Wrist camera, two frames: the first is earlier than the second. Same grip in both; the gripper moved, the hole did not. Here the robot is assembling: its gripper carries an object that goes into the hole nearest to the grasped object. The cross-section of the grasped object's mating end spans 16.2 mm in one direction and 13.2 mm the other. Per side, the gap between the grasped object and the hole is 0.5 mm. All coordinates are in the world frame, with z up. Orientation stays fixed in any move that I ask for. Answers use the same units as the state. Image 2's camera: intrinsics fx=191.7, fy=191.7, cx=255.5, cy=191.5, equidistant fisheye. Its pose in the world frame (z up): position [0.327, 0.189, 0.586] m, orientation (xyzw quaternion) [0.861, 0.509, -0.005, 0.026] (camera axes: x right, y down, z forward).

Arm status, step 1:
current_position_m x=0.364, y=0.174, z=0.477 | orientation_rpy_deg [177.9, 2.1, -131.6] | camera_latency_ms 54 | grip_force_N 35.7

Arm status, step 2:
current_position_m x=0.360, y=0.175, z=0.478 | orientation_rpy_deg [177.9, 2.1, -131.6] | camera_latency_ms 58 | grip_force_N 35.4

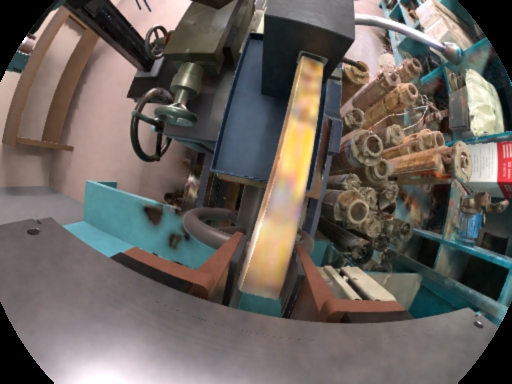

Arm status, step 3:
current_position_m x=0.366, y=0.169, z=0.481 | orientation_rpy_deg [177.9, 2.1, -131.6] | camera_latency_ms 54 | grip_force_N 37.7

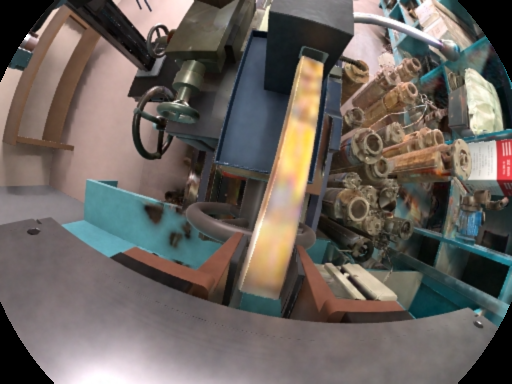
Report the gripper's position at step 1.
x=0.364, y=0.174, z=0.477
